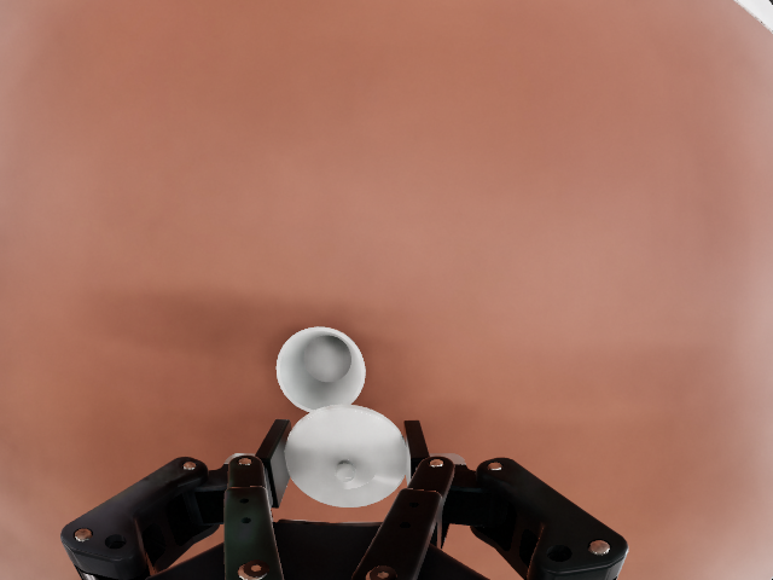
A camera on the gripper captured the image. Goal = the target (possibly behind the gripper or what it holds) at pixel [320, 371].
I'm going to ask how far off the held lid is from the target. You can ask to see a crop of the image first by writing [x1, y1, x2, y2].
[220, 260, 530, 570]
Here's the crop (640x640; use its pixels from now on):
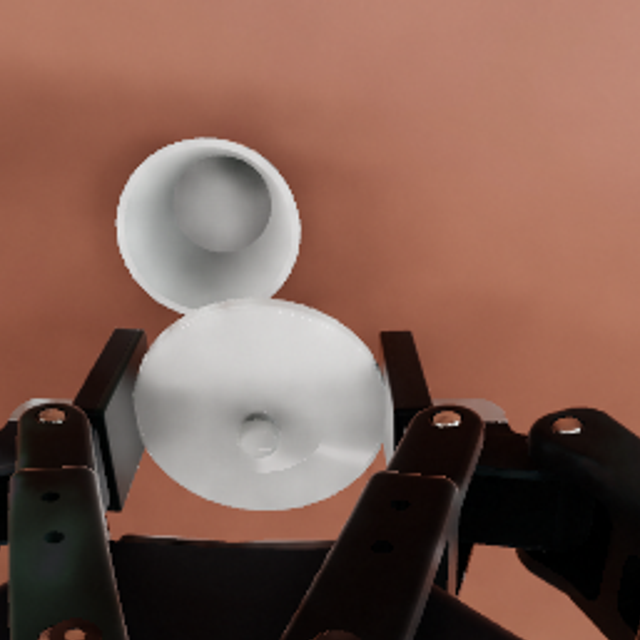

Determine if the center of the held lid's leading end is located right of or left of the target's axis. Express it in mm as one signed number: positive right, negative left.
21.6

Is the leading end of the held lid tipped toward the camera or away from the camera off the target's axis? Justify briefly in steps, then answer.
If it were straight, the held lid would be seen about 26° from end-on
It's seen about 34° from end-on
Its back end leans 34 - 26 = 8° away from the camera, so its leading end points toward the camera
Answer: Toward

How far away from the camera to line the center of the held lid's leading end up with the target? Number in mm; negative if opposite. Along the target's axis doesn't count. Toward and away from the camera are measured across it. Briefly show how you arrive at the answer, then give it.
Leading end at [260, 406], target at [207, 230]
Gap along the axis ≈ 28.9 mm
Pushed straight on, it lands at [267, 353]
Its miss has a component of 101.1 px away from the camera
Scale that way ≈ 4.0 px/mm
Offset = 101.1 / 4.0 = 25.3 mm
Answer: -25.3

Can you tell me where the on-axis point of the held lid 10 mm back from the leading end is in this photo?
[259, 435]

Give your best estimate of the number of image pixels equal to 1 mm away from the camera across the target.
4.2

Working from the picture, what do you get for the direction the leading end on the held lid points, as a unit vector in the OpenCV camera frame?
[-0.06, -0.15, 0.99]

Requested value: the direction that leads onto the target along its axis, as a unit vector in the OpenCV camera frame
[-0.05, -0.01, 1.00]

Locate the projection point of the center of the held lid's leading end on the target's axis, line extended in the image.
[188, 264]

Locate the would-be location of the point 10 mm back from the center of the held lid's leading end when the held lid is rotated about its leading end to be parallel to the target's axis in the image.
[258, 428]

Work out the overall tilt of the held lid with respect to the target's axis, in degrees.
8
